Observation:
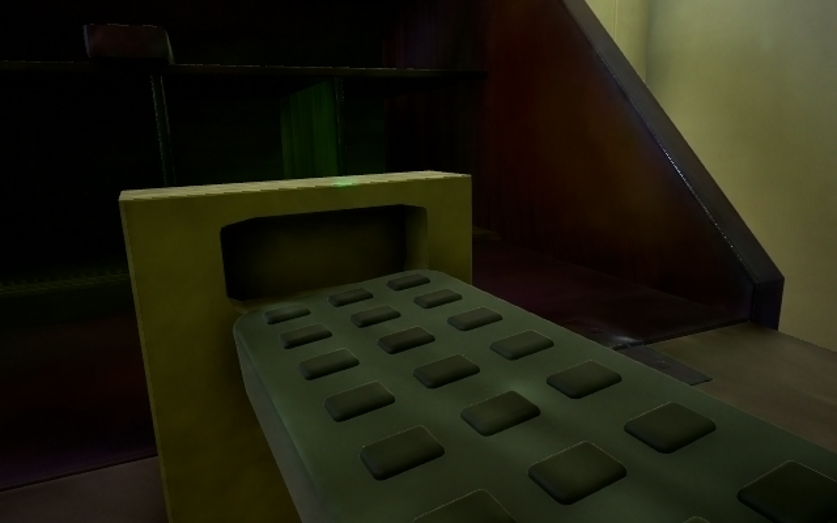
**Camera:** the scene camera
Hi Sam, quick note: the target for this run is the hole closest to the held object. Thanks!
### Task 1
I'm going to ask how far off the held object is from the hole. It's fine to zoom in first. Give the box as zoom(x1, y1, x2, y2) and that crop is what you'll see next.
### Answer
zoom(230, 73, 680, 523)
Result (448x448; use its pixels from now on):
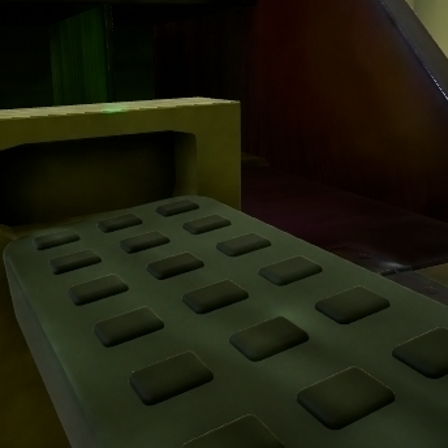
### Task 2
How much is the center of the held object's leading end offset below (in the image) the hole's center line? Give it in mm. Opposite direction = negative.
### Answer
14.6
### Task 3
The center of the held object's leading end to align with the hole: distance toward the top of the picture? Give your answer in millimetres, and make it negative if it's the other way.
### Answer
14.6
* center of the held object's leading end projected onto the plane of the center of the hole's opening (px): [105, 245]
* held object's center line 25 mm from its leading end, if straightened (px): [153, 289]
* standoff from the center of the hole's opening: 3.2 mm
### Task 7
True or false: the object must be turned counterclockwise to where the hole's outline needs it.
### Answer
False
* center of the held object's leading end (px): [110, 249]
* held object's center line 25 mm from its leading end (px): [154, 291]
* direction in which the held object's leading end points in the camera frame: [-0.45, -0.21, 0.87]
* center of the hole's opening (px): [103, 182]
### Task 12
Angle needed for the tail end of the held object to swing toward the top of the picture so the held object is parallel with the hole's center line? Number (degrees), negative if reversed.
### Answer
1
